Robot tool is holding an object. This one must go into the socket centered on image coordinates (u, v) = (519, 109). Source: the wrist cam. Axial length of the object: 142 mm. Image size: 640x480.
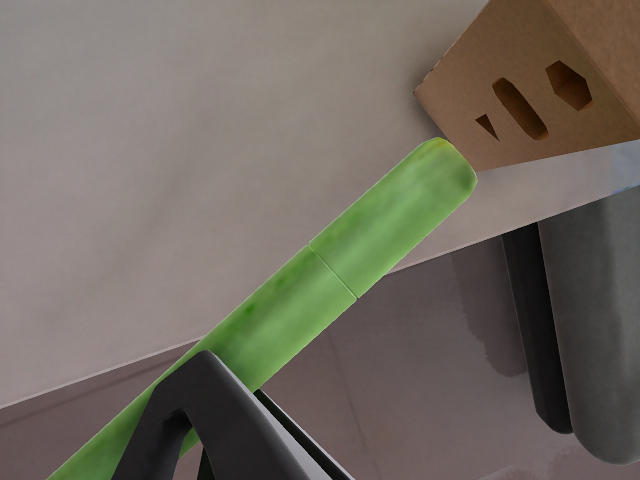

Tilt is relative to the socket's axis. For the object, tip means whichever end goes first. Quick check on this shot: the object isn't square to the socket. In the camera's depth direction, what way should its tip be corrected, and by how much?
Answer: Toward the camera, 3°

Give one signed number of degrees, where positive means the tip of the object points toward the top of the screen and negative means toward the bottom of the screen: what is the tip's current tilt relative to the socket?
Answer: 3

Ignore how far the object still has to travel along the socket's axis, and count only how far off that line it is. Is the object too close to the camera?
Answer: Yes.
